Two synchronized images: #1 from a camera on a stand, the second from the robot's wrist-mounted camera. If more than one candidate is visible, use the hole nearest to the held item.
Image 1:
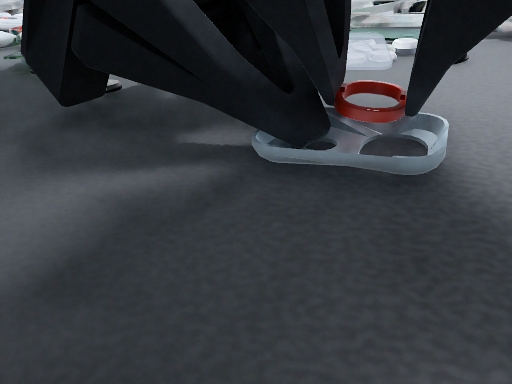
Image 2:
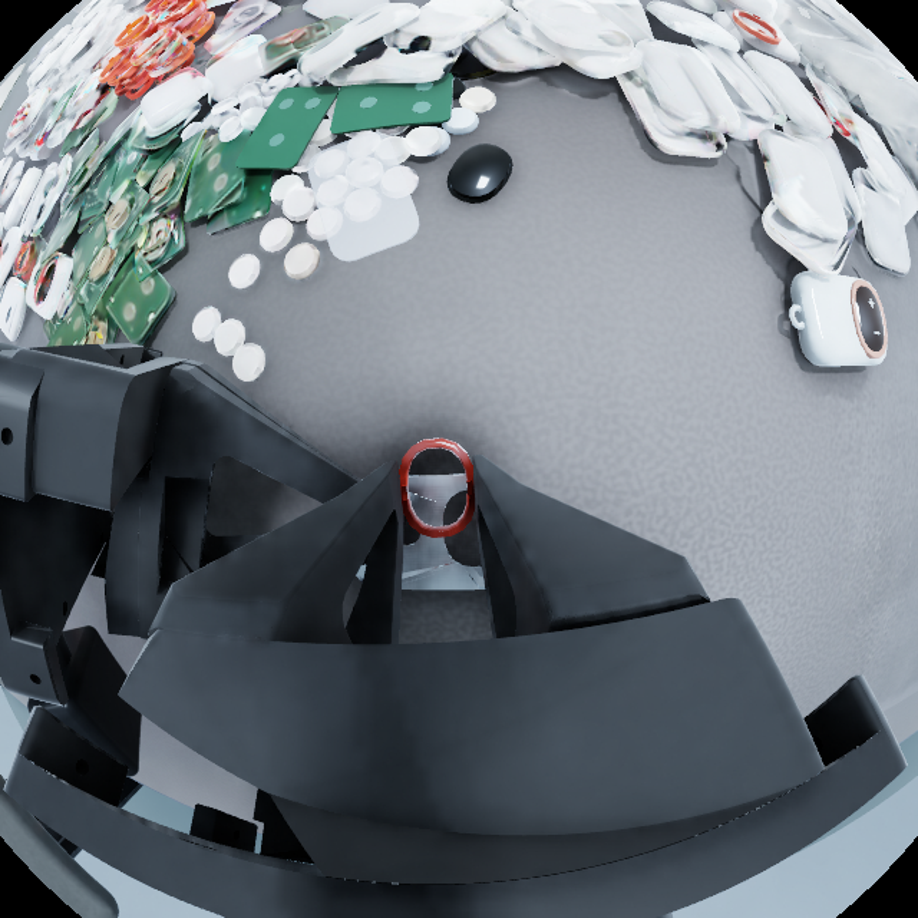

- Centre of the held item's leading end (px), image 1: (370, 106)
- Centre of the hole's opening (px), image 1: (350, 130)
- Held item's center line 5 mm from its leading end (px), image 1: (373, 90)
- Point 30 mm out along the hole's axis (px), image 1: (353, 22)
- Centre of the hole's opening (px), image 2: (430, 534)
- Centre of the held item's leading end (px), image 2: (437, 487)
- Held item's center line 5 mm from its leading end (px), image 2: (437, 490)
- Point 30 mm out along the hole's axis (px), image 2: (411, 569)
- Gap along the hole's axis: 2.5 mm
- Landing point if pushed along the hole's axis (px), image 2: (438, 485)
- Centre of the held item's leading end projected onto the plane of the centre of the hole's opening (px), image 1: (370, 114)
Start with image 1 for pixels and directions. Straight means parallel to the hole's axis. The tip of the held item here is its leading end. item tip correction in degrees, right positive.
5
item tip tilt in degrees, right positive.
-5
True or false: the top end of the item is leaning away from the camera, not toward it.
False
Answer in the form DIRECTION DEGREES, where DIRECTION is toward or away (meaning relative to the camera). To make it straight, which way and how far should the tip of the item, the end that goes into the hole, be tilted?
toward 2
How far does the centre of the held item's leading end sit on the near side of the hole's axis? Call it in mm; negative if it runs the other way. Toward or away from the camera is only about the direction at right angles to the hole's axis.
-14.2
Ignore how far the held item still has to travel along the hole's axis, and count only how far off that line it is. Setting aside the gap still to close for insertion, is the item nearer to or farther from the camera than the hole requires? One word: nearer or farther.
farther
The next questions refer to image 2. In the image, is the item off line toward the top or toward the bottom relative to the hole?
Toward the top
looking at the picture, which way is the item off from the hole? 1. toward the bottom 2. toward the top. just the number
2
